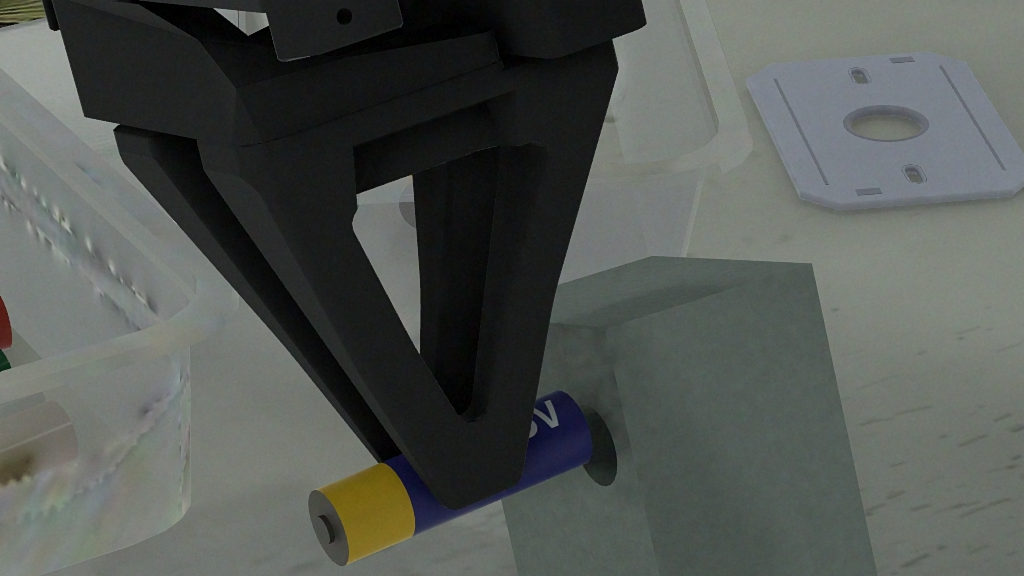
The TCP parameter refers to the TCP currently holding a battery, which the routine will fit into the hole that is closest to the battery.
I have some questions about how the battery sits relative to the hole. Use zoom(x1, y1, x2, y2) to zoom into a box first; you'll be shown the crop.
zoom(310, 226, 660, 576)
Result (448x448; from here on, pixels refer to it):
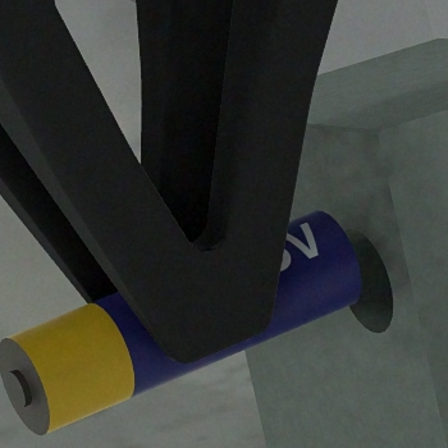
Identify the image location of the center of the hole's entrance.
(364, 281)
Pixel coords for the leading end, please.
(335, 256)
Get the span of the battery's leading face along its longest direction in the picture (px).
100 px
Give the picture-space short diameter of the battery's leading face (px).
43 px
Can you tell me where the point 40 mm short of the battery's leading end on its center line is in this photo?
(79, 363)
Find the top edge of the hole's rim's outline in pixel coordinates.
(346, 229)
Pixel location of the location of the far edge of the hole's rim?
(341, 288)
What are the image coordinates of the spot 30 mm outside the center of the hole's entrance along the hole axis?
(172, 345)
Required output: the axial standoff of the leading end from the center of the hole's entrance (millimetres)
4 mm
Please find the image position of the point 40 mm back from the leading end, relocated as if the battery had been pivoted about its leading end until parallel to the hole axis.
(74, 343)
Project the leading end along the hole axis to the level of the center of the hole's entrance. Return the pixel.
(361, 248)
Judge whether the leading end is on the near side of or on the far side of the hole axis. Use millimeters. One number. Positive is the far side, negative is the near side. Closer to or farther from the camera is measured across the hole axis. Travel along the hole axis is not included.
-2
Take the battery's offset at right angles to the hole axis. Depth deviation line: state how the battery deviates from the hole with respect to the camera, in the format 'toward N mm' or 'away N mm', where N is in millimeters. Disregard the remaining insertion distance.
toward 2 mm
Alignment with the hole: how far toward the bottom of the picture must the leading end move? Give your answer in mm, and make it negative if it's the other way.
4
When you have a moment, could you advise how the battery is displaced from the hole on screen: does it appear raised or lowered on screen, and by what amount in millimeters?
Raised, 4 mm
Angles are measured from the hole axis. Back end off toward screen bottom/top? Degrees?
Toward screen bottom, 4°
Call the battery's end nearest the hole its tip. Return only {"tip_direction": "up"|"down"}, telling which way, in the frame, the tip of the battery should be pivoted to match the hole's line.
{"tip_direction": "down"}
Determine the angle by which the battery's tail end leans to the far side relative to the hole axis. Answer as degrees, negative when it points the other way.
1
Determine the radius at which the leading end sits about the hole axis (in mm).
5 mm
